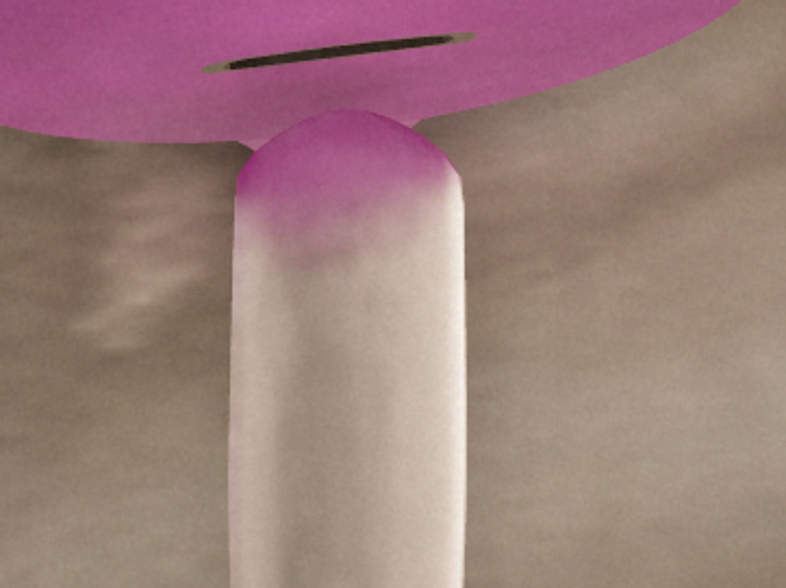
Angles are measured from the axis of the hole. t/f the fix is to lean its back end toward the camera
false

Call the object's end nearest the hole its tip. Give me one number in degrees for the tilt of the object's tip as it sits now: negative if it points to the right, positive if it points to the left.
-6°

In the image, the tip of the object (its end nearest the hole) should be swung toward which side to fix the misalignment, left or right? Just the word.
left
